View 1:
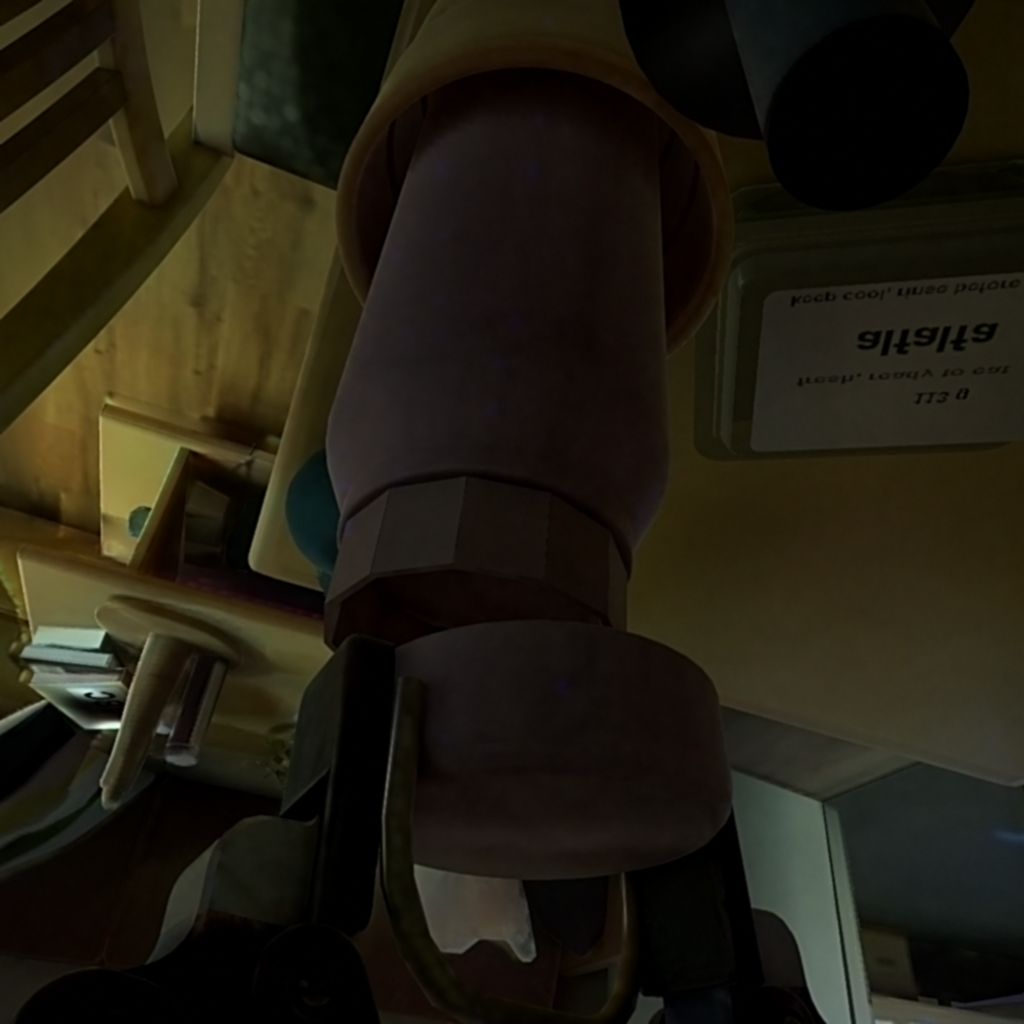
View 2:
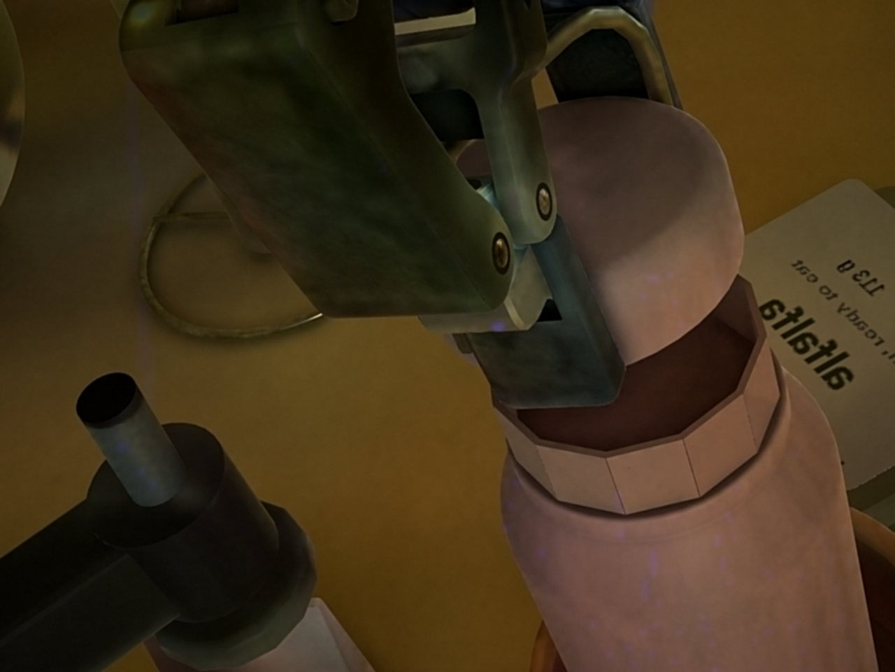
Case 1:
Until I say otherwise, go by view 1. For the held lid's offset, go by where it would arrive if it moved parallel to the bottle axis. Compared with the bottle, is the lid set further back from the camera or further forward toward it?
Further forward

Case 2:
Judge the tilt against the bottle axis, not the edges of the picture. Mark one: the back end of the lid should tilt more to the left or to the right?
left

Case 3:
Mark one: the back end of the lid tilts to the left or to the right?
right

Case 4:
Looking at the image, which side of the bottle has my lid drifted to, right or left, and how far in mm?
Right, 12 mm
